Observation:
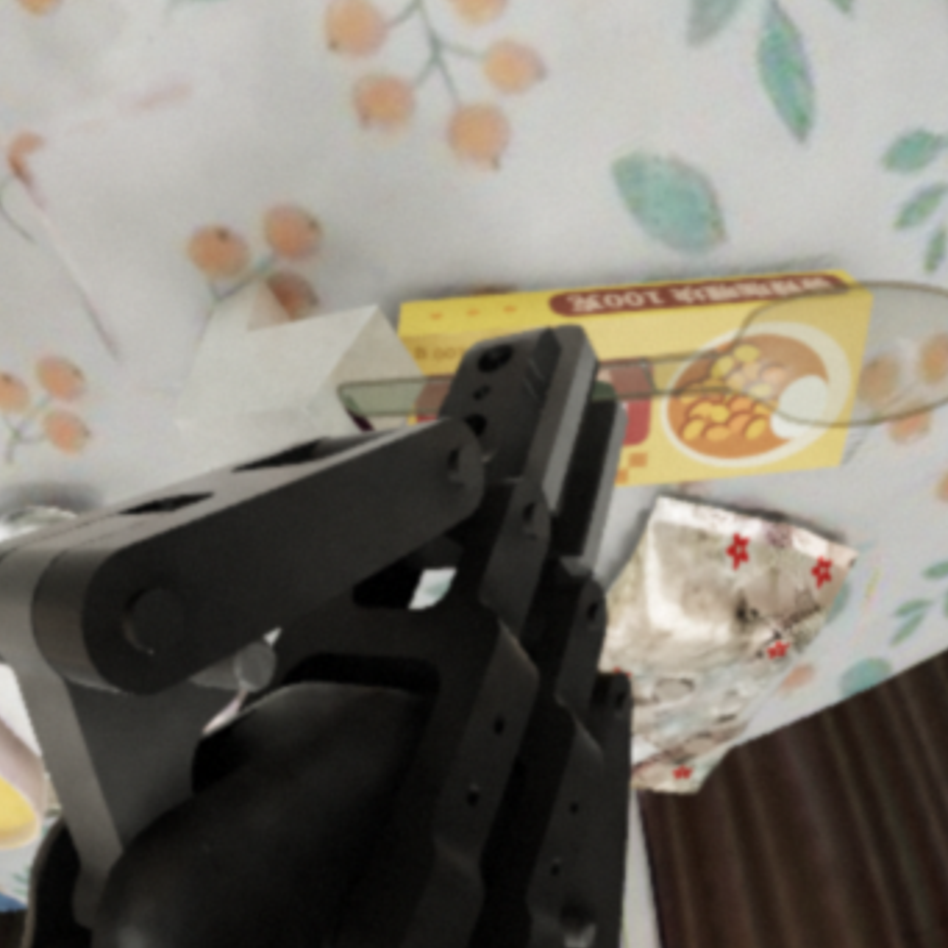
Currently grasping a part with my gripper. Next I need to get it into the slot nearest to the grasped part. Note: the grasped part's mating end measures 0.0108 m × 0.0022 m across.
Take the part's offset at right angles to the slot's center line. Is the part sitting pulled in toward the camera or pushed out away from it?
Pulled in toward the camera, 6 mm.

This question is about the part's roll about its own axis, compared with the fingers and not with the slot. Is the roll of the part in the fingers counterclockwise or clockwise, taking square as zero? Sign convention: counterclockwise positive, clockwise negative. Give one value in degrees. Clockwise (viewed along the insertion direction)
+1

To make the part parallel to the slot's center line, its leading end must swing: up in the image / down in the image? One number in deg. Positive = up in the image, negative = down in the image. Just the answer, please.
-1

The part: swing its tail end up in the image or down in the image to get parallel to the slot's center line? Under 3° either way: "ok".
ok
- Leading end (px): (341, 401)
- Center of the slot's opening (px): (361, 421)
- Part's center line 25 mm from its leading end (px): (430, 394)
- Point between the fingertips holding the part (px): (548, 402)
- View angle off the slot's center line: 46°
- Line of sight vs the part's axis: 46°
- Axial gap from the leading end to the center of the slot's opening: 0 mm
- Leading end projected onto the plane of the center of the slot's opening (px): (341, 401)
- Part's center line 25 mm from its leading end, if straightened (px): (429, 392)
